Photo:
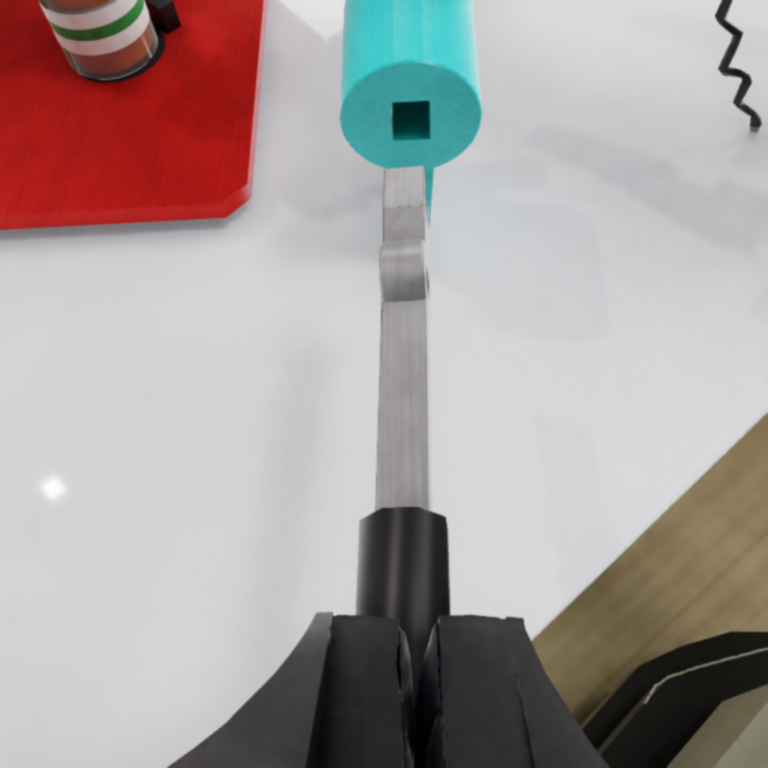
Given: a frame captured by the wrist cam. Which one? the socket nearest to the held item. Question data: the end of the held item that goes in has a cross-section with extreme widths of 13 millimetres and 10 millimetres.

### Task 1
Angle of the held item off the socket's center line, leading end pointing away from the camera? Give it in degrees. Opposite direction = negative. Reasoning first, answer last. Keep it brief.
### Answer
If it were straight, the held item would be seen about 47° from end-on
It's seen about 41° from end-on
Its rear end leans 47 - 41 = 6° towards the camera, so its leading end points away from the camera
Answer: 6
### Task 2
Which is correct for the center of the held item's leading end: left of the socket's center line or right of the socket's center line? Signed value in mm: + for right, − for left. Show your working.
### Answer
Leading end at (406, 186), socket at (410, 121)
Gap along the axis ≈ 32.5 mm
Pushed straight in, it lands at (404, 97)
Its miss has a component of 5.4 px left
Scale that way ≈ 3.57 px/mm
Offset = 5.4 / 3.57 = 1.5 mm
Answer: -1.5
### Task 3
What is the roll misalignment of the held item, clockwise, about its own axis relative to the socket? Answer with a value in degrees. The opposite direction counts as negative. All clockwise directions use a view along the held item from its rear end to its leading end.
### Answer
-4
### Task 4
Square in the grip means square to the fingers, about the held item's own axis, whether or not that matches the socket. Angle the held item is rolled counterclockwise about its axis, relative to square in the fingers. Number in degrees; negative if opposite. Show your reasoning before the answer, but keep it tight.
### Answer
Across its leading end, its midline runs from (387, 188) to (426, 185)
Square in the fingers, that would run from (387, 186) to (426, 187)
So it's rolled about 8° counterclockwise
Answer: 8
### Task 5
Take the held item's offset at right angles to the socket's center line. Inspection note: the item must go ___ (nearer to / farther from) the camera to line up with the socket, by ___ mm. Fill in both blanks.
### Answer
Farther from, 8.5 mm
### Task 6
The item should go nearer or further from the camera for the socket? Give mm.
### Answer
Further, 8.5 mm.
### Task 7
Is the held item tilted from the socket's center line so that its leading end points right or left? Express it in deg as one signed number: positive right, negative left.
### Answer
1
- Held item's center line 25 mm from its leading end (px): (406, 258)
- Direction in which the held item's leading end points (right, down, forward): [0.02, -0.82, 0.57]
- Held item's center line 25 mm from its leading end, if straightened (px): (408, 265)
